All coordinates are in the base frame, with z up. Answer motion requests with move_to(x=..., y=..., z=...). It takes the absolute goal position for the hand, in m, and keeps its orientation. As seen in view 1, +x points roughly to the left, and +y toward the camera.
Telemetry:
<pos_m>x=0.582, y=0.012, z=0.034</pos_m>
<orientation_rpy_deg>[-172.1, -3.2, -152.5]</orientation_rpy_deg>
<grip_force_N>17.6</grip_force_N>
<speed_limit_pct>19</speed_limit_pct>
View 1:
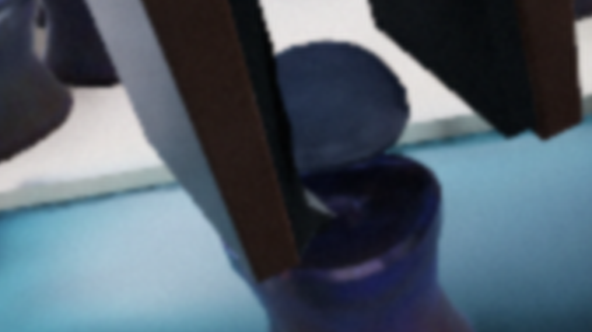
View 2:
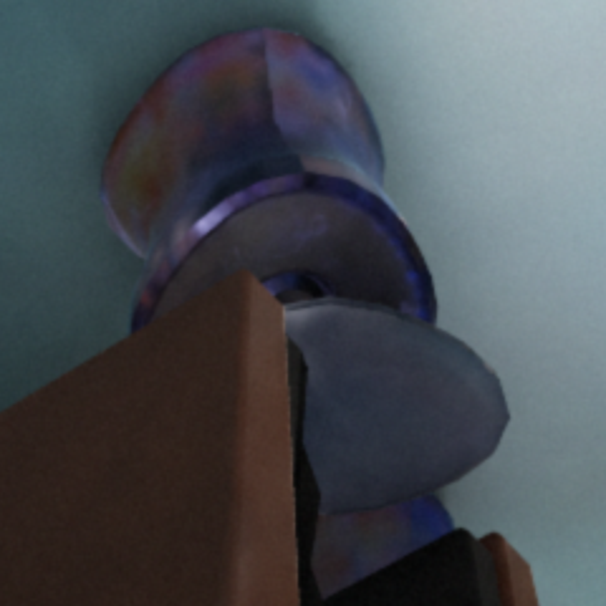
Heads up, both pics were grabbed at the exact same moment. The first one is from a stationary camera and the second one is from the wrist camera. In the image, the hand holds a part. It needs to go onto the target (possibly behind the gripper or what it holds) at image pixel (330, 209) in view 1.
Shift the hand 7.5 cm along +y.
move_to(x=0.582, y=0.087, z=0.034)
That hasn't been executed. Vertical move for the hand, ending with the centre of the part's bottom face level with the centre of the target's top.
move_to(x=0.582, y=0.012, z=0.024)
